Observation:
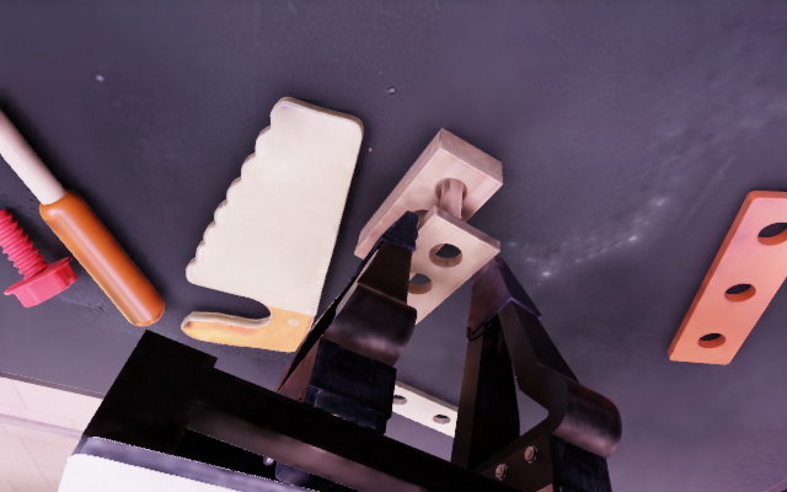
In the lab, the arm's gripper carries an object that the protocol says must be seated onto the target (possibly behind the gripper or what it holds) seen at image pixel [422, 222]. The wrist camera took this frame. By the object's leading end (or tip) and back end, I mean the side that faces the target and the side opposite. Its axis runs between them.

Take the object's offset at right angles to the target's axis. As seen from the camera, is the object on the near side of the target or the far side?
far
